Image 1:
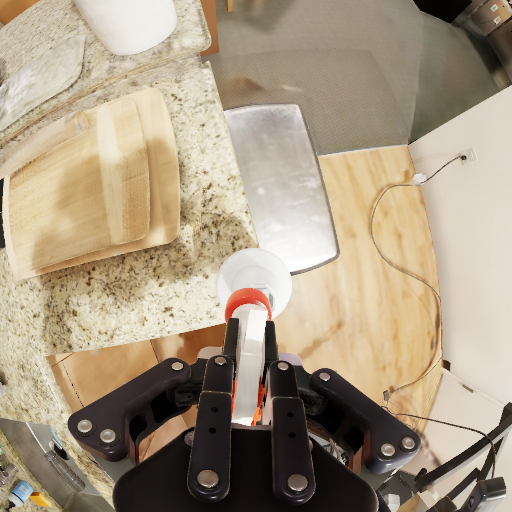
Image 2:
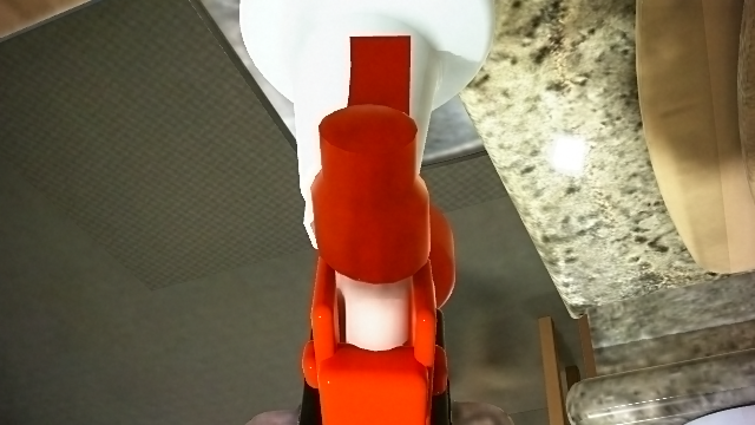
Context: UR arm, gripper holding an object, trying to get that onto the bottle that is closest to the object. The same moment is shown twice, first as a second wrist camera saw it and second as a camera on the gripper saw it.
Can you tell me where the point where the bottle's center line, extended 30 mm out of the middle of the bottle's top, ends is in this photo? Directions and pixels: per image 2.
(350, 326)
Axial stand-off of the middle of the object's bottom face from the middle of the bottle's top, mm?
6.7 mm
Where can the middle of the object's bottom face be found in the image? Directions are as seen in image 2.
(389, 244)
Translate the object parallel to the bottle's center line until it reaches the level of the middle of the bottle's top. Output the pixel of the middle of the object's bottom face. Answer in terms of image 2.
(389, 223)
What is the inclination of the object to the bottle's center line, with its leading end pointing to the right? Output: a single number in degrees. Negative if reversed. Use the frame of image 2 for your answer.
1.0
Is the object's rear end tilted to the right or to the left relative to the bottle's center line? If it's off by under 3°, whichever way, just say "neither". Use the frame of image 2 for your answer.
neither
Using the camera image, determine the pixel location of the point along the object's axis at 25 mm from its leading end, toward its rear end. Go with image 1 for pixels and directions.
(248, 325)
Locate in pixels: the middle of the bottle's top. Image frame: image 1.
(260, 304)
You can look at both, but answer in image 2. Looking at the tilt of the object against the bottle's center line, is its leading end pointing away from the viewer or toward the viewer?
away
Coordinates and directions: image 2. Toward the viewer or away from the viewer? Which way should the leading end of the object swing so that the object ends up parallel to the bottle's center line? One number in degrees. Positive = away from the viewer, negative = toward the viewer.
-13.2
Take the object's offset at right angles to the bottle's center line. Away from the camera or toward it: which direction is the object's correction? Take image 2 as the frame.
Away from the camera.
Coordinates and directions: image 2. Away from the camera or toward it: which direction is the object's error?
Toward the camera.
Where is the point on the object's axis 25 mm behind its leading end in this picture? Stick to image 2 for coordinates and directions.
(386, 311)
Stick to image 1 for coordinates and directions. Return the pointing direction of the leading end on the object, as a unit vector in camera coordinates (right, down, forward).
[-0.03, -0.26, 0.97]
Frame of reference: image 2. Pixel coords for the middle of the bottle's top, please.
(355, 230)
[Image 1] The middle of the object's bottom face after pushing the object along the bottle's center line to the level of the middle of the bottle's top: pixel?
(247, 306)
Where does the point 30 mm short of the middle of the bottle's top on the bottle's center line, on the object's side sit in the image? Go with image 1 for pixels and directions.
(263, 314)
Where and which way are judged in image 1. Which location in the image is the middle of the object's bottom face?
(248, 308)
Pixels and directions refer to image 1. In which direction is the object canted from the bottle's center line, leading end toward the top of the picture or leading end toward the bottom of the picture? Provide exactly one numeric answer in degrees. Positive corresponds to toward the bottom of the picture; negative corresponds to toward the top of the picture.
-13.2
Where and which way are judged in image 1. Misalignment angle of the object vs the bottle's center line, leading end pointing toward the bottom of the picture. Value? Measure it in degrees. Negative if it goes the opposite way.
-13.2
